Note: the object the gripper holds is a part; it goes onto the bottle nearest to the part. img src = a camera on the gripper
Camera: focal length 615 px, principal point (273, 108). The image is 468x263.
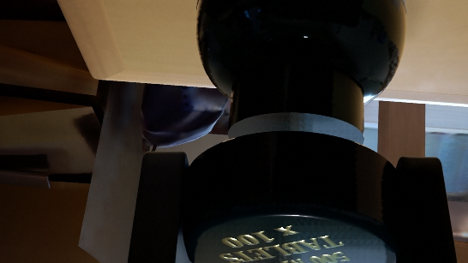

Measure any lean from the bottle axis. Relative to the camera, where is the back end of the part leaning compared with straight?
Toward the camera
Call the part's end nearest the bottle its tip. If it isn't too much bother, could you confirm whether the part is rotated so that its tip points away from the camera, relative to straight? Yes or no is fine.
Yes
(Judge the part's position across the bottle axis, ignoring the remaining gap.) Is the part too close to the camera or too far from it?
Too close
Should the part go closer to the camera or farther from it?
Farther
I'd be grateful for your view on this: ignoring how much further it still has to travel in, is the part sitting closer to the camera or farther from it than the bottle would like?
closer
